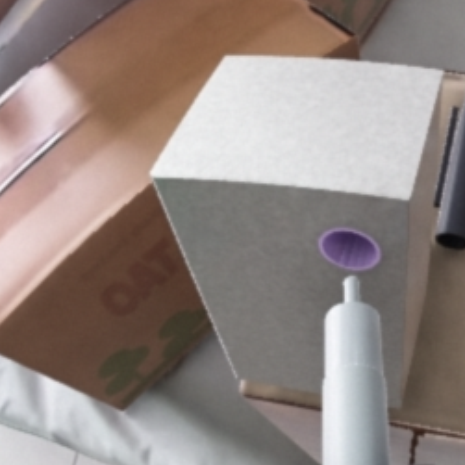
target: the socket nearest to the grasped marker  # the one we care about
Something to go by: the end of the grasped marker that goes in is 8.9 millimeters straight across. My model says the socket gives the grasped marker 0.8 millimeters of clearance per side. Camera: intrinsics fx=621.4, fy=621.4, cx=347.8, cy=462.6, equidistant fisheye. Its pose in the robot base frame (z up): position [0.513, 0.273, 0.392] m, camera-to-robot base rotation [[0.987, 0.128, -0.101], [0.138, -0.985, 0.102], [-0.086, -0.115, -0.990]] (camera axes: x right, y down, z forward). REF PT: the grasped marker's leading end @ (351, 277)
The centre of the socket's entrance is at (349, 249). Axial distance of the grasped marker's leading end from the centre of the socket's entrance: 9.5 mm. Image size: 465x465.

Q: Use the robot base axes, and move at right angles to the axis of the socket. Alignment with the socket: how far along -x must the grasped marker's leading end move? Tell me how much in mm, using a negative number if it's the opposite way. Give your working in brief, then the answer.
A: Move right ≈ -1.9 mm, along [0.97, -0.13, -0.20]
Move farther from the camera ≈ 4.4 mm, along [-0.23, -0.23, -0.95]
x: -1.9 × 0.97 + 4.4 × -0.23 = -2.9 mm
So: 2.9
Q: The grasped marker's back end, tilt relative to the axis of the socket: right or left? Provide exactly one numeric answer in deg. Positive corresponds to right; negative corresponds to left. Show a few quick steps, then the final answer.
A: Leading end at (351, 277)
30 mm back along its center line: (356, 427)
If it were straight, that would be at (307, 431)
The difference has a component of 44.9 px right
At about 6.64 px/mm, that's 44.9 / 6.64 = 6.8 mm
Its back end leans asin(6.8 / 30) = 13° that way, so its leading end points left
So: 13
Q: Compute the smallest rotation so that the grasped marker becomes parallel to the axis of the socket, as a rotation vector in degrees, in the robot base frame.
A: [5, -4, -14]
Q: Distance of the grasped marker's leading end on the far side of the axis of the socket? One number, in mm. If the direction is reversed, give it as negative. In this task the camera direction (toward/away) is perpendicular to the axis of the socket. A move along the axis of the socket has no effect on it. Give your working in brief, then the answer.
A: Leading end at (351, 277), socket at (349, 249)
Gap along the axis ≈ 9.5 mm
Pushed straight in, it lands at (363, 238)
Its miss has a component of 14.9 px closer to the camera
Scale that way ≈ 3.36 px/mm
Offset = 14.9 / 3.36 = 4.4 mm
So: -4.4
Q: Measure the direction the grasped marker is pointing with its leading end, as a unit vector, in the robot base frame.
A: [-0.18, 0.93, -0.33]
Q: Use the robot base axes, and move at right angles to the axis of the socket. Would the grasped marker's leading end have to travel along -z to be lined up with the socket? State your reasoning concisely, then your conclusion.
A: Move right ≈ -1.9 mm, along [0.97, -0.13, -0.20]
Move farther from the camera ≈ 4.4 mm, along [-0.23, -0.23, -0.95]
z: -1.9 × -0.2 + 4.4 × -0.95 = -3.8 mm
So: Yes
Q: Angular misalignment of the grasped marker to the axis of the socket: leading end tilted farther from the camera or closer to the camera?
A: Farther
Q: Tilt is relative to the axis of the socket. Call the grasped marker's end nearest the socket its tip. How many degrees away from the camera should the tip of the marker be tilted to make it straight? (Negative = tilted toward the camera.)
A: -9°
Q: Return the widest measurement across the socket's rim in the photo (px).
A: 56 px
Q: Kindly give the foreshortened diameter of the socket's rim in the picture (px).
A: 35 px
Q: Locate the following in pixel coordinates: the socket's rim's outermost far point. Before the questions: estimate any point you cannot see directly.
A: (344, 266)
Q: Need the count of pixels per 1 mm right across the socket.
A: 5.3
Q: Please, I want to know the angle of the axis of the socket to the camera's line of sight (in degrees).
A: 51°
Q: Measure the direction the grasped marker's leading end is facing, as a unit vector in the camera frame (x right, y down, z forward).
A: [-0.02, -0.90, 0.44]
